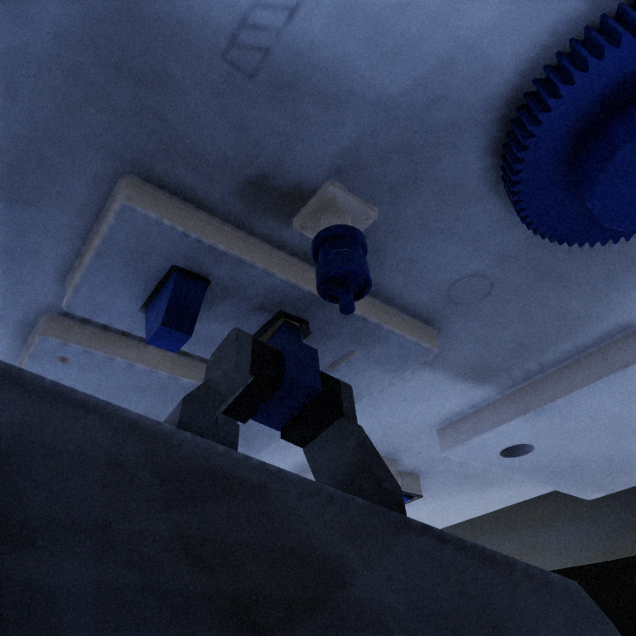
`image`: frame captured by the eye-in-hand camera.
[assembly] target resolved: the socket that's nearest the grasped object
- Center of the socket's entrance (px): (279, 336)
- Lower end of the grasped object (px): (281, 340)
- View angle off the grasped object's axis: 41 degrees
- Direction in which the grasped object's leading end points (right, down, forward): [-0.07, -0.61, 0.79]
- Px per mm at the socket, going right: 3.0
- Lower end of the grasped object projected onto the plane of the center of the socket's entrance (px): (280, 330)
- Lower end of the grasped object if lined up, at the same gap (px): (279, 347)
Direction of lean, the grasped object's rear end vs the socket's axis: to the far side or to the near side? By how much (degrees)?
Near side, 13 degrees
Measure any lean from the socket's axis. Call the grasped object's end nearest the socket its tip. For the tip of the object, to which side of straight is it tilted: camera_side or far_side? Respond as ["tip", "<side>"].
["tip", "far_side"]
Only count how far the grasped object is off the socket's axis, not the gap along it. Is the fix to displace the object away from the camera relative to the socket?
Yes
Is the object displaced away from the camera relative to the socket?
No
